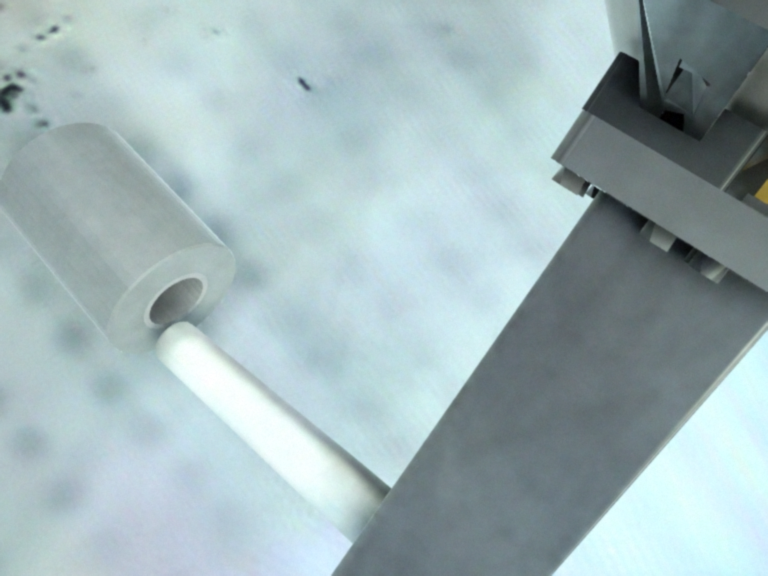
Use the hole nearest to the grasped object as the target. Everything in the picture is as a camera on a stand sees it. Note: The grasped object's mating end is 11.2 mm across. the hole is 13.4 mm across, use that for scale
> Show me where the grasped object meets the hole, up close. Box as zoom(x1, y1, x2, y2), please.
zoom(80, 160, 330, 410)
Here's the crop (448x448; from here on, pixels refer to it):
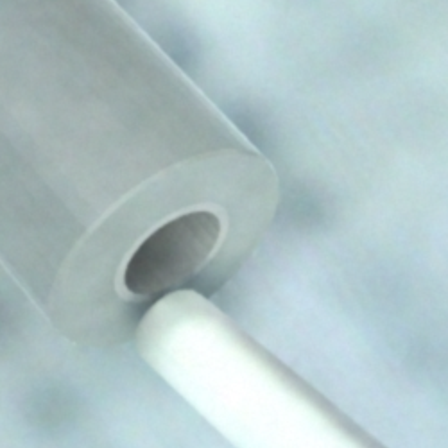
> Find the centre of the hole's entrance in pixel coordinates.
[173, 253]
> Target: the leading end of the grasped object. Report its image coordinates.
[161, 317]
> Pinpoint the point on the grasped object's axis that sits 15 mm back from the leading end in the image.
[248, 392]
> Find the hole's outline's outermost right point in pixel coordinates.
[218, 217]
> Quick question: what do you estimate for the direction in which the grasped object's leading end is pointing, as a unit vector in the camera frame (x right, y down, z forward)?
[-0.77, -0.58, 0.27]
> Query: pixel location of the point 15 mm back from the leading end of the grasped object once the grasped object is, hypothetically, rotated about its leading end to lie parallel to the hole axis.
[237, 404]
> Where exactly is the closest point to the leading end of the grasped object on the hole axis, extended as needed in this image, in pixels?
[193, 275]
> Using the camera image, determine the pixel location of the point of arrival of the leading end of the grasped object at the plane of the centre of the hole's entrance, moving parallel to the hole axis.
[142, 294]
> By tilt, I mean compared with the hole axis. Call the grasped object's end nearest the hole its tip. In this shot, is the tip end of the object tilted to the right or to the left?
It's tilted to the left.
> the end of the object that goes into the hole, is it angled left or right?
left
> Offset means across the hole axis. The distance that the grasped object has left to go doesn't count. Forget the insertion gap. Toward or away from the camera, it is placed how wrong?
Too far away from the camera
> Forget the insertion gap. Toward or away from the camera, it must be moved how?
Toward the camera
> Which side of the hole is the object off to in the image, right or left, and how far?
Left, 6.0 mm
